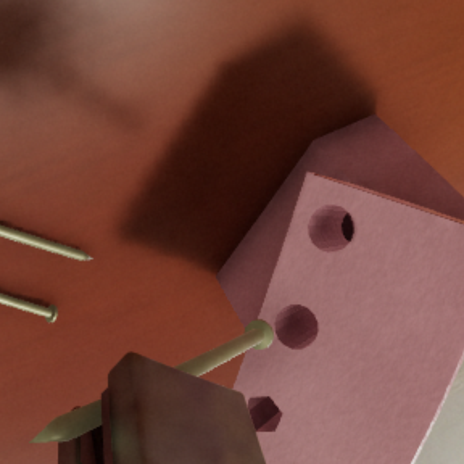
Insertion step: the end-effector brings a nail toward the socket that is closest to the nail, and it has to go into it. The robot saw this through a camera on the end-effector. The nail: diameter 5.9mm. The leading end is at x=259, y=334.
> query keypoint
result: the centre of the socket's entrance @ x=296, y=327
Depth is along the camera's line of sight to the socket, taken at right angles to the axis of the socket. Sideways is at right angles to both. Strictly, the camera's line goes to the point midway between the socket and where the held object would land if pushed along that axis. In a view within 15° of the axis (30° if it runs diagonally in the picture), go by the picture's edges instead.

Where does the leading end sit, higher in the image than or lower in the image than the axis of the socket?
Higher
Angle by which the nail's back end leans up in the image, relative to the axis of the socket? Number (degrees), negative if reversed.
-1
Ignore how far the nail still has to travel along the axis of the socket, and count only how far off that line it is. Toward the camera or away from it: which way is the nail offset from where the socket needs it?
Away
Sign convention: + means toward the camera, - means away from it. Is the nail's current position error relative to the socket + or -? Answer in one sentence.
The error is -.
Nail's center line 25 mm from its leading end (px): x=196, y=366
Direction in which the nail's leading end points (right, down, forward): [0.46, 0.06, 0.88]
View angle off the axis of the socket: 22°
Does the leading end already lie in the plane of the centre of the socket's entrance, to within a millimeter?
No
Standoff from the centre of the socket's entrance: 13.5 mm
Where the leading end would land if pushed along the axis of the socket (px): x=284, y=322
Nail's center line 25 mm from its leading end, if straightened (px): x=196, y=363
